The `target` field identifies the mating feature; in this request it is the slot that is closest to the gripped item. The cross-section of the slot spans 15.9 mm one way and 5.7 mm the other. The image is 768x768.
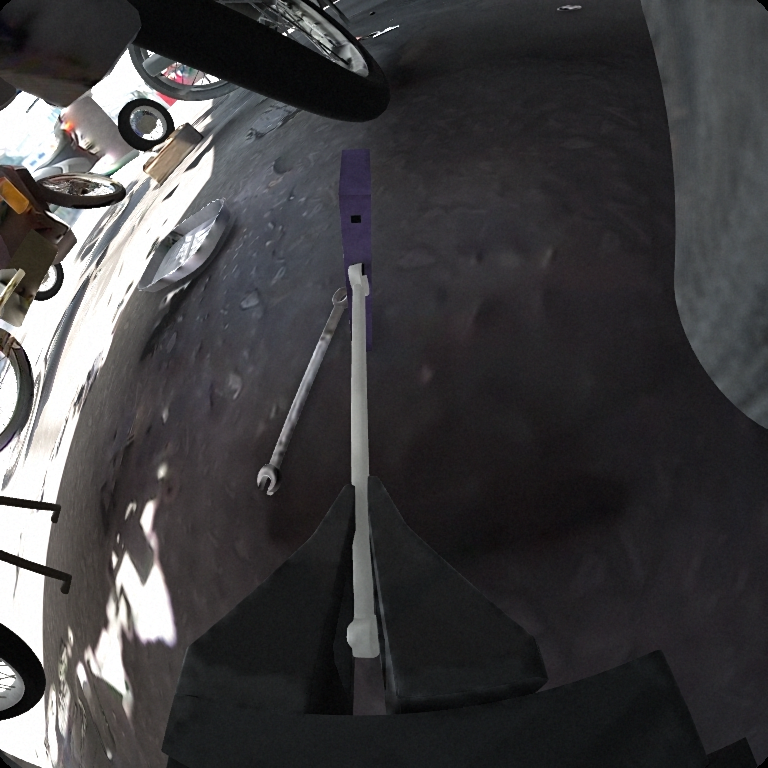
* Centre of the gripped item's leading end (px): (359, 270)
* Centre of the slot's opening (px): (358, 275)
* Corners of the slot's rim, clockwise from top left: (351, 263), (364, 263), (364, 285), (353, 286)
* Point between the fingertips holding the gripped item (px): (362, 495)
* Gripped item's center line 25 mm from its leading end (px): (359, 306)
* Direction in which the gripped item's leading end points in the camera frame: [-0.04, -0.83, 0.56]
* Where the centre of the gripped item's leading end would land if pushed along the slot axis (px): (359, 268)
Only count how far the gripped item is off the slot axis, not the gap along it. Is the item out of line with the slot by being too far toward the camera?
Yes
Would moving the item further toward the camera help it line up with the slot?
No
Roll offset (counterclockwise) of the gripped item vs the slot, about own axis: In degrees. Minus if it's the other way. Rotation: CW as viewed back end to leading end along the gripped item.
18
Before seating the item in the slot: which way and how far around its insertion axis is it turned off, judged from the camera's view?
counterclockwise 18°
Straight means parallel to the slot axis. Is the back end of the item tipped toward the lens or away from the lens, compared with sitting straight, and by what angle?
Toward the lens, 8°
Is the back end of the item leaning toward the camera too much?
Yes
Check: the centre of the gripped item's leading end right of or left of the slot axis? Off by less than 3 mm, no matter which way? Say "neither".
neither
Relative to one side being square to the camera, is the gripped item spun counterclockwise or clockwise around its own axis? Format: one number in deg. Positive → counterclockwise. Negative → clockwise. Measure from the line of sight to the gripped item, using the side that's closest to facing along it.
20
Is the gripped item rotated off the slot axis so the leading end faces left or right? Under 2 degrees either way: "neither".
neither
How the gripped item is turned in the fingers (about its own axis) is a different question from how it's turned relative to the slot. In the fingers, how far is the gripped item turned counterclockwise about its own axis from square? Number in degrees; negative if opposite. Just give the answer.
18
